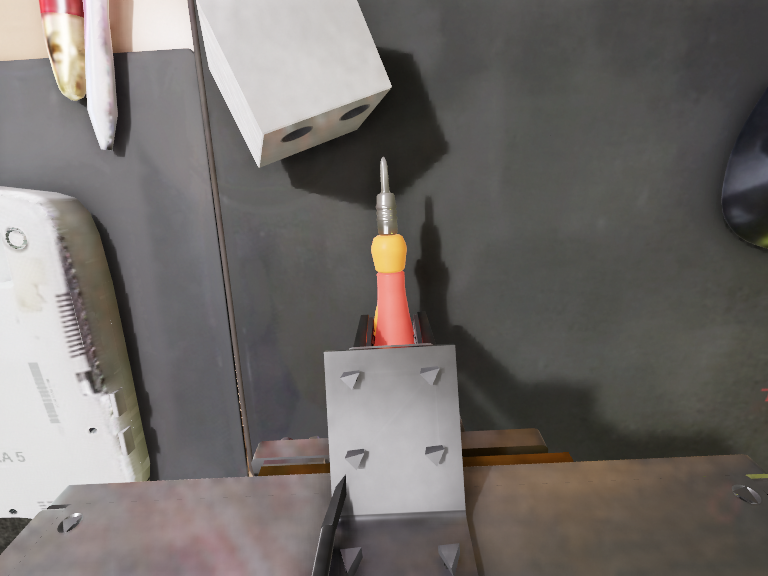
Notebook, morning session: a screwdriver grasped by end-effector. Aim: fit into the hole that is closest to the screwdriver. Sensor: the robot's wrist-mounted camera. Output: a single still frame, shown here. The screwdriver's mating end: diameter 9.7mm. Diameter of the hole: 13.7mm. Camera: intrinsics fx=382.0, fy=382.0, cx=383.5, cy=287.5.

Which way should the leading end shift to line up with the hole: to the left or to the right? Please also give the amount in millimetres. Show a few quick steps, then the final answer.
Leading end at (383, 156), hole at (354, 112)
Gap along the axis ≈ 22.1 mm
Pushed straight in, it lands at (362, 108)
Its miss has a component of 8.9 px to the right
Scale that way ≈ 2.3 px/mm
Offset = 8.9 / 2.3 = 3.9 mm
Answer: left, 3.9 mm

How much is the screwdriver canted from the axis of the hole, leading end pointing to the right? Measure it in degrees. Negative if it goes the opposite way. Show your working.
Leading end at (383, 156)
50 mm back along its center line: (390, 266)
If it were straight, that would be at (426, 257)
The difference has a component of 36.6 px to the left
At about 2.1 px/mm, that's 36.6 / 2.1 = 17.4 mm
Its tail end leans asin(17.4 / 50) = 20° that way, so its leading end points to the right
Answer: +20
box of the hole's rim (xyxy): [340, 104, 368, 120]
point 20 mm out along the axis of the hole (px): (373, 156)
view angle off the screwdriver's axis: 83°
